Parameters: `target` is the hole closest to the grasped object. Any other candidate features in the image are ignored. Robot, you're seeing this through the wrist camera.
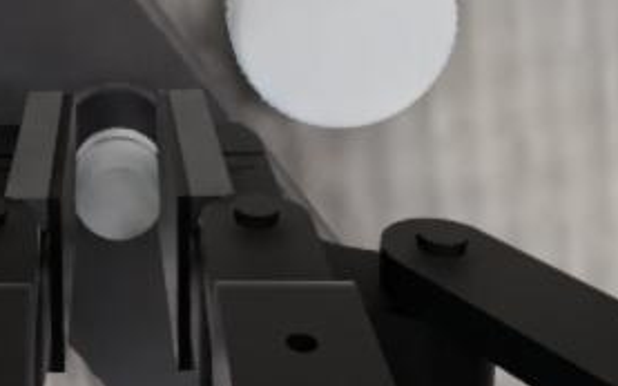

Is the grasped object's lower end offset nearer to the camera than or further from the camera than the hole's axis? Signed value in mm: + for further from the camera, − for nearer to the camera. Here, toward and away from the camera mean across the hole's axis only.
-2.8
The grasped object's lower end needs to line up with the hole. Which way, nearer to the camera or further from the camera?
Further
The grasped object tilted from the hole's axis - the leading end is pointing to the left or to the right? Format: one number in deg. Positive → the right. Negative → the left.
0.2
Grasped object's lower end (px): (118, 169)
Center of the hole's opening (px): (115, 138)
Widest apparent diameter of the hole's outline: 107 px
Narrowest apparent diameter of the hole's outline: 97 px
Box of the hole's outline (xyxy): [61, 89, 169, 186]
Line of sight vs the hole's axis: 26.5°
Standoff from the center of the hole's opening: 15.9 mm
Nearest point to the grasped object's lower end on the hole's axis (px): (115, 185)
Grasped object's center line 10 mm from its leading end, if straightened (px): (118, 202)
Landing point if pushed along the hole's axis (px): (118, 123)
